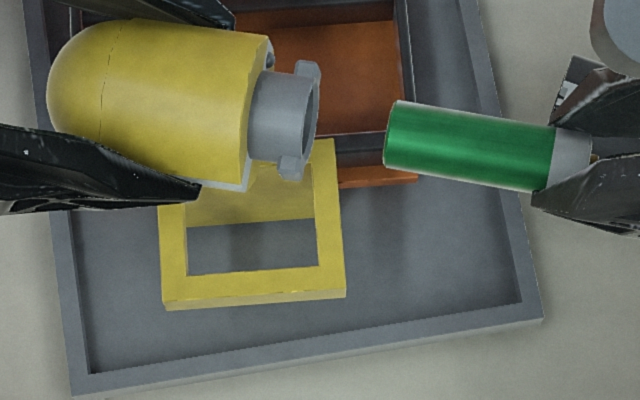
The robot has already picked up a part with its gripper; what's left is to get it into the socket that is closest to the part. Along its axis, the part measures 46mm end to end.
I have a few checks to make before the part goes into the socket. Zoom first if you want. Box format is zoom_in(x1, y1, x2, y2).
zoom_in(240, 0, 610, 370)
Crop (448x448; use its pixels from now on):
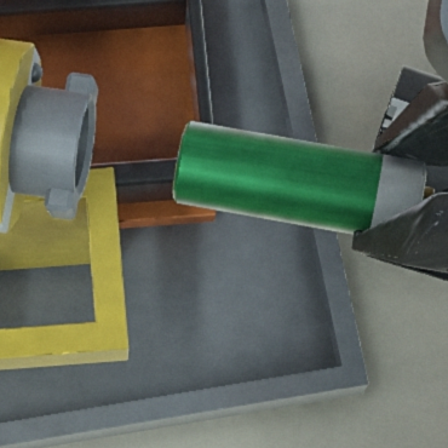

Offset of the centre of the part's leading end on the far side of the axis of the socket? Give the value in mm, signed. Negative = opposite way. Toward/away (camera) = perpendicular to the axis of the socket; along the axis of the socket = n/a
2

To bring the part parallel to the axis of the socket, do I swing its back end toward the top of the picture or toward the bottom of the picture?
up

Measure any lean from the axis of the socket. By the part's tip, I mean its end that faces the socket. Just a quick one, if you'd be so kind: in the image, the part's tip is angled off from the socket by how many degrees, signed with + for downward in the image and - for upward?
-2°
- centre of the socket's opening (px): [85, 148]
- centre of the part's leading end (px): [179, 161]
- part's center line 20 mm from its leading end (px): [288, 180]
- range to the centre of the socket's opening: 36.0 cm
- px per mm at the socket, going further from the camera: 0.8
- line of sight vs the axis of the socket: 81 deg
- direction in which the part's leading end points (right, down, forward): [-0.98, -0.18, 0.11]
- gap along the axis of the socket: 17 mm
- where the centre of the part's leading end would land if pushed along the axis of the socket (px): [86, 147]
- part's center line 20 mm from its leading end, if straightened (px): [288, 176]
